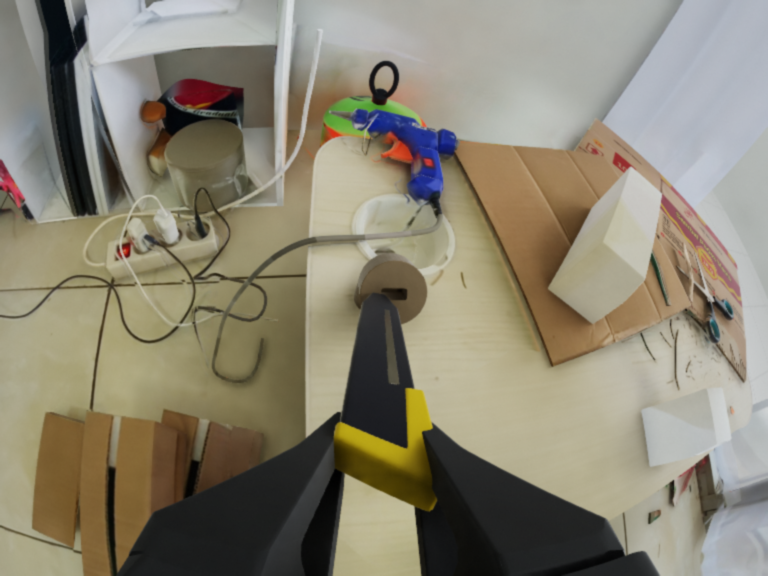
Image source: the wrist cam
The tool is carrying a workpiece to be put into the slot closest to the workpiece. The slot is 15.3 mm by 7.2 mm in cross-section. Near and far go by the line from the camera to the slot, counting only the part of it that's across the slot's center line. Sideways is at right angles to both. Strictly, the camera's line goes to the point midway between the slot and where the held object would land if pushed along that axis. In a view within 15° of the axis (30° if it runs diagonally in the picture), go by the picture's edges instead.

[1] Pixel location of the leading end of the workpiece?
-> [378, 295]
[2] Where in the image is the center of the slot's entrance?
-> [394, 294]
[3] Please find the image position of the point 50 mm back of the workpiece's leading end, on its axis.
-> [378, 332]
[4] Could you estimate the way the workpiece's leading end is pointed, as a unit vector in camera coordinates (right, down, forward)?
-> [-0.02, -0.30, 0.95]
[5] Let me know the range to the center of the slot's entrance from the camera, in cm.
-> 20.6 cm
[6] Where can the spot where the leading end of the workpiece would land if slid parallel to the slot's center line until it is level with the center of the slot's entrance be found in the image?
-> [378, 294]
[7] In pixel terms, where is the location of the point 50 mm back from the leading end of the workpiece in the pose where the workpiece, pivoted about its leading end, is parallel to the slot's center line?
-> [389, 329]
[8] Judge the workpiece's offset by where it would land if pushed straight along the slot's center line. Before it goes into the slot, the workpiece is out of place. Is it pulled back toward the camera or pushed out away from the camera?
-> Pulled back
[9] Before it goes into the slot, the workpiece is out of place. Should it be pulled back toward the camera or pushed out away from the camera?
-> Pushed out
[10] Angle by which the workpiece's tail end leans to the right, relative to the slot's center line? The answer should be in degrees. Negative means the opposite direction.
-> -5.5
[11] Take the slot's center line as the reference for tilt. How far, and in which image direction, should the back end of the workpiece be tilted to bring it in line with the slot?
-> 5.5° to the right
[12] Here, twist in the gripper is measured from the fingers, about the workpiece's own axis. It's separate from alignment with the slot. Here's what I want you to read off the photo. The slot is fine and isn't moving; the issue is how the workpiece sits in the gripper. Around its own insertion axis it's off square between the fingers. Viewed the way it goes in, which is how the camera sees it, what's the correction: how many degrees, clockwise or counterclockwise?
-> 11.3 degrees counterclockwise
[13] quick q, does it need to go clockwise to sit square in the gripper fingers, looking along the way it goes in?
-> no
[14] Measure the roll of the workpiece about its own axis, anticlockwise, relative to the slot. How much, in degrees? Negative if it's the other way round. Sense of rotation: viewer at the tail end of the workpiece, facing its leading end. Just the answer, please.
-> -10.3
